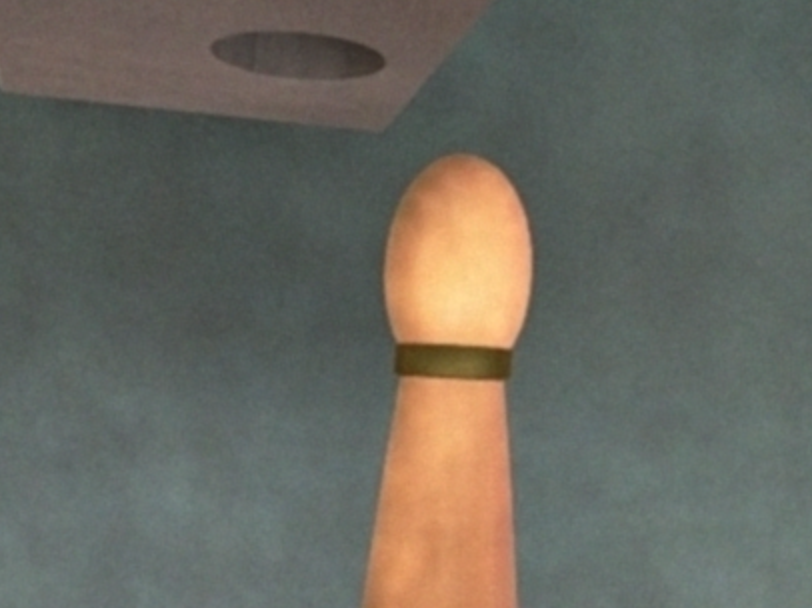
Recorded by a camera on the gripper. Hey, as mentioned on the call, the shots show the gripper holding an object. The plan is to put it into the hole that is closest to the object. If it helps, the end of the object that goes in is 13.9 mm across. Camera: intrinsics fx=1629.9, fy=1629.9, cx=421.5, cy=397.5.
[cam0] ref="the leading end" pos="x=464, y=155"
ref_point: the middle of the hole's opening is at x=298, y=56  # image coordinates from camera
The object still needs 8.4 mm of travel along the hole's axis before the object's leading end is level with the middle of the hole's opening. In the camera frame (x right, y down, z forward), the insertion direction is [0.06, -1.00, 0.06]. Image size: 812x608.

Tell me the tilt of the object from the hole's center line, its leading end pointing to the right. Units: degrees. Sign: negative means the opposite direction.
0

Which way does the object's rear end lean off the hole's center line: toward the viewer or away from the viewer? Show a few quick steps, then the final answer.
If it were straight, the object would be seen about 78° from end-on
It's seen about 82° from end-on
Its rear end leans 82 - 78 = 4° away from the viewer, so its leading end points toward the viewer
Answer: away

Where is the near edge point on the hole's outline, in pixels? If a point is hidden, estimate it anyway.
x=294, y=31

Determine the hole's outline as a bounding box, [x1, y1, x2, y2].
[210, 31, 386, 80]

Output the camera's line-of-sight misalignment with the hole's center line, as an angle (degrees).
75

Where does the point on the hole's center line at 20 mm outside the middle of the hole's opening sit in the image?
x=284, y=267

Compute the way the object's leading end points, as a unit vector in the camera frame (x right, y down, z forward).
[0.06, -1.00, -0.01]

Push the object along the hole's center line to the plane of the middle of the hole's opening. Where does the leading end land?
x=469, y=67

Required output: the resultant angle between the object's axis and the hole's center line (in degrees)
4
